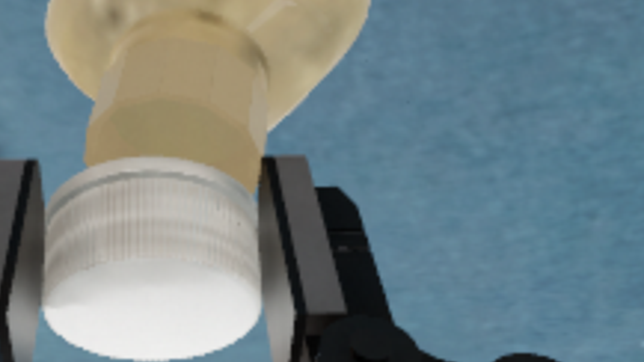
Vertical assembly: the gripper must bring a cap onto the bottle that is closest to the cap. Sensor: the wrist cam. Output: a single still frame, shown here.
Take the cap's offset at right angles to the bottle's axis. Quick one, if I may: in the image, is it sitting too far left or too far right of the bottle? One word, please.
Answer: left
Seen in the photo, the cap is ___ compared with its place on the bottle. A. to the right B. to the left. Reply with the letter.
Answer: B
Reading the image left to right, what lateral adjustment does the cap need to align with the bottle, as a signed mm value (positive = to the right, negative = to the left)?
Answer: +1.5 mm
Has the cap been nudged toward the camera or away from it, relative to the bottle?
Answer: Away from it
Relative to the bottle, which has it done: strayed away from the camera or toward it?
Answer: away
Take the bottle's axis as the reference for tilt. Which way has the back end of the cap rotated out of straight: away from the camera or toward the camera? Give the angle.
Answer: Away from the camera, 6°
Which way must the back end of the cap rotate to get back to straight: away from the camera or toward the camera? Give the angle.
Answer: Toward the camera, 6°
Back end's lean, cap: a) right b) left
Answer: a
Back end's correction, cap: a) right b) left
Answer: b
